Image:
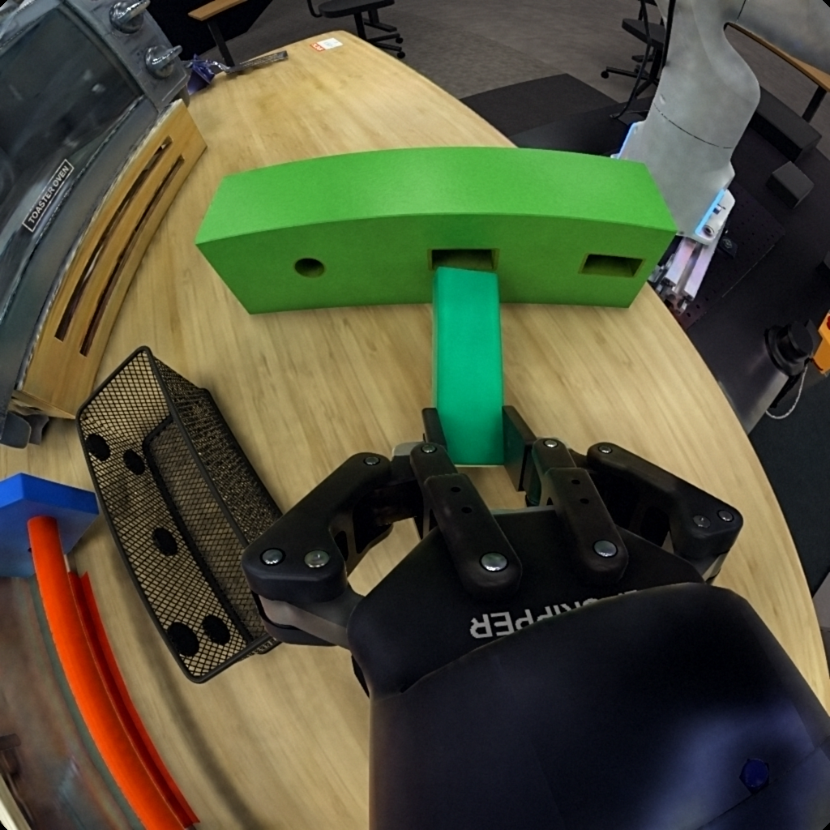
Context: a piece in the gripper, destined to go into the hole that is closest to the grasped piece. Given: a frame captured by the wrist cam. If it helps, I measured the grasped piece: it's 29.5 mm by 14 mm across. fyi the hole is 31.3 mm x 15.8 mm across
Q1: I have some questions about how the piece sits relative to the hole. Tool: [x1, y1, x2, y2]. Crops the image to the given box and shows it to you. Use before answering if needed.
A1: [290, 120, 660, 490]
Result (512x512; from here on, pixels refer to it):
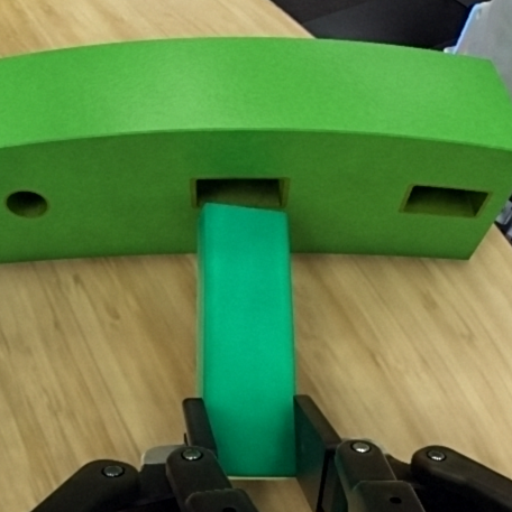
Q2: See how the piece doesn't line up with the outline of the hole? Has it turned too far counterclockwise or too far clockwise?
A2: clockwise
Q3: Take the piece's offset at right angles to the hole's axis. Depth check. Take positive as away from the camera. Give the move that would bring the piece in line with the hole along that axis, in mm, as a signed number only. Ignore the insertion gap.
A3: -2
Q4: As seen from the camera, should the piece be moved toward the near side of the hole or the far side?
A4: near
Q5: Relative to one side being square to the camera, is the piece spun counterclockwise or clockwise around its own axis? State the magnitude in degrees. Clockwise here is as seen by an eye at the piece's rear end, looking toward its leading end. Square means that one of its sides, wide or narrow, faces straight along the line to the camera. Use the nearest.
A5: 16 degrees clockwise
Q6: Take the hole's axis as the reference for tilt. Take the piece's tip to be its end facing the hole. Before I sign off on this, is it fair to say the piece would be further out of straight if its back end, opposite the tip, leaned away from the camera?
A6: Yes
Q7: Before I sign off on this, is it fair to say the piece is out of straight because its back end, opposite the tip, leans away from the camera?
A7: Yes
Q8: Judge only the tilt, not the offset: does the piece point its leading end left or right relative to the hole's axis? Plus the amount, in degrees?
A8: 1 degree right
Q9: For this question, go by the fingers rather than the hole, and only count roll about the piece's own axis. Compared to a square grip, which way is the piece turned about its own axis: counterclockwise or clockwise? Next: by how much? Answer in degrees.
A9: 6 degrees clockwise
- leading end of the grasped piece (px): (241, 215)
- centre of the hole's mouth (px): (239, 193)
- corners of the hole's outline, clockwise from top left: (194, 179), (285, 178), (281, 206), (196, 207)
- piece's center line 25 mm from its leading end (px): (243, 280)
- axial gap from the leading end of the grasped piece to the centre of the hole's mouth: 0.009 m
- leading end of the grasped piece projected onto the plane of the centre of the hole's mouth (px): (240, 196)
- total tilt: 8 degrees
